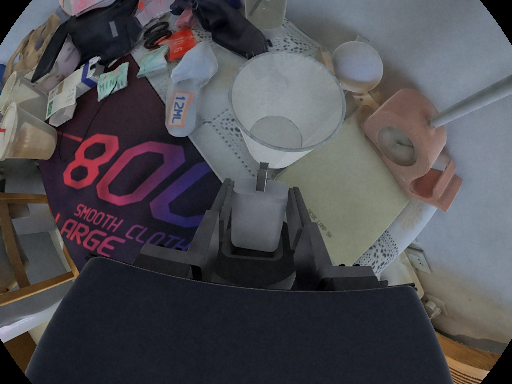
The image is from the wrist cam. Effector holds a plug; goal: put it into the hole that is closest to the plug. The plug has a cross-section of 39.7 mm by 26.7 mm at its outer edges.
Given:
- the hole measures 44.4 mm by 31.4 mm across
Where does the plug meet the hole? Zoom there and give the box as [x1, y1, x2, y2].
[180, 120, 330, 270]
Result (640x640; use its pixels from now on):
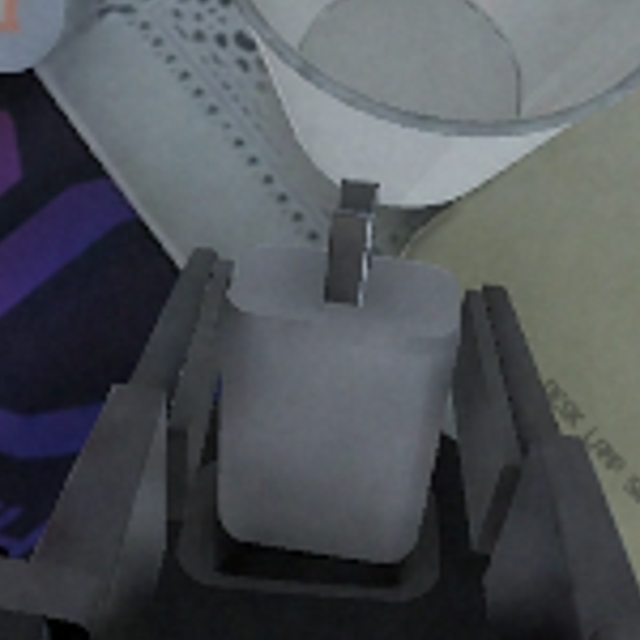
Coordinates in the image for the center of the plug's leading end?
(321, 511)
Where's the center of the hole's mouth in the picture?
(311, 524)
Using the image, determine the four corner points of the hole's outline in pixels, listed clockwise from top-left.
(214, 464), (416, 480), (421, 590), (192, 572)
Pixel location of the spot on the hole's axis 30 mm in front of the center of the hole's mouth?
(320, 412)
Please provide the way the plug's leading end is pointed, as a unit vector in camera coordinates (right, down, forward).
[-0.08, 0.85, 0.52]
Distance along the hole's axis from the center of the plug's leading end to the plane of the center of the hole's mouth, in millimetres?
2.2 mm
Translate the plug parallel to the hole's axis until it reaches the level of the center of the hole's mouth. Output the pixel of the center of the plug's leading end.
(320, 519)
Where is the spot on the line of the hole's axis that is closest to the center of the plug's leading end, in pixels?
(312, 517)
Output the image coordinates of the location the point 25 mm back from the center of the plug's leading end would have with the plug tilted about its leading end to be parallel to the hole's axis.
(329, 418)
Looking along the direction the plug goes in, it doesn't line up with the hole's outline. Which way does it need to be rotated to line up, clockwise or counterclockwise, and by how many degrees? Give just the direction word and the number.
counterclockwise 5
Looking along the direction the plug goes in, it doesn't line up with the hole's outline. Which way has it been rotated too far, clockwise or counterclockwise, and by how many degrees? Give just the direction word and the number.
clockwise 5
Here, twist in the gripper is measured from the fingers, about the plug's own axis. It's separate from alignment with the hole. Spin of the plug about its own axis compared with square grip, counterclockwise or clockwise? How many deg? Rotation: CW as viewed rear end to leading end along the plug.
6 degrees clockwise
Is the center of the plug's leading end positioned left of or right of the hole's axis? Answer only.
Right
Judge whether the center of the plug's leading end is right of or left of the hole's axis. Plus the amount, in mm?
1.8 mm right
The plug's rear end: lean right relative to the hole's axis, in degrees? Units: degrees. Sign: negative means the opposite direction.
1
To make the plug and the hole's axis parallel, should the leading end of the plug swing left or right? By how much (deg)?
1 degree right
